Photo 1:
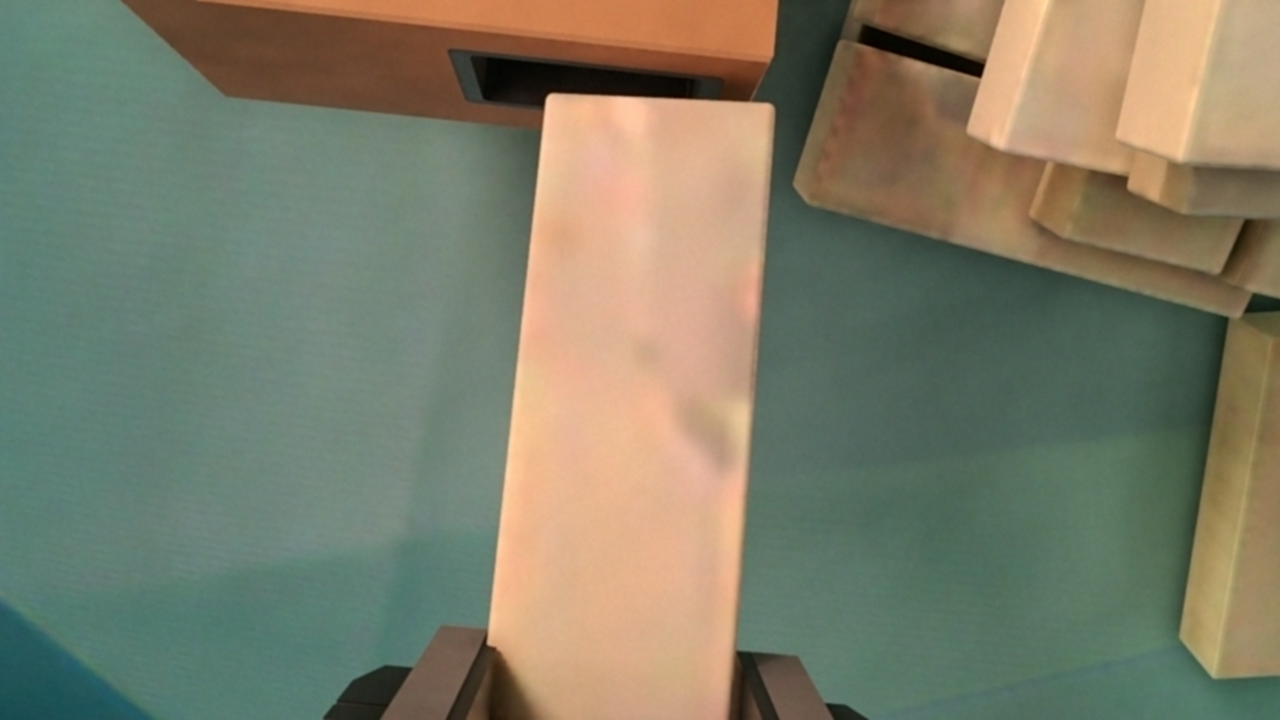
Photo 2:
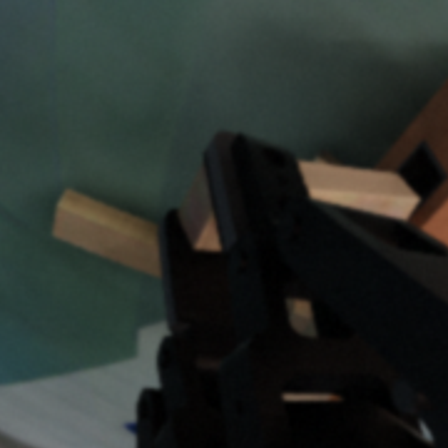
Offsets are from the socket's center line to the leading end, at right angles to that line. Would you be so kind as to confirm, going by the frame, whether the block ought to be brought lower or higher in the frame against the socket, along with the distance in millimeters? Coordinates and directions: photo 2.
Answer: Higher, 9.9 mm
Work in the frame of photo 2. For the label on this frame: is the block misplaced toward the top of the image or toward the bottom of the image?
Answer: Bottom
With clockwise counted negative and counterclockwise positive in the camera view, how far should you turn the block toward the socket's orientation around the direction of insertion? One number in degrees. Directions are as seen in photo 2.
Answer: -8.9°
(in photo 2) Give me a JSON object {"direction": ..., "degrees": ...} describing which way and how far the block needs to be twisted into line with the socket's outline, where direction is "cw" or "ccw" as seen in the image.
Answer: {"direction": "cw", "degrees": 8.9}
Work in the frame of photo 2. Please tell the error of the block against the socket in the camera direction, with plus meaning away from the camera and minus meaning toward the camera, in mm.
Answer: +2.8 mm
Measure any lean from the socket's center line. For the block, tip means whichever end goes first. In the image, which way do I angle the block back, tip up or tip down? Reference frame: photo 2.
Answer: Tip down
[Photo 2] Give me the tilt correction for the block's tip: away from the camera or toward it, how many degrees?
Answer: Toward the camera, 3.5°
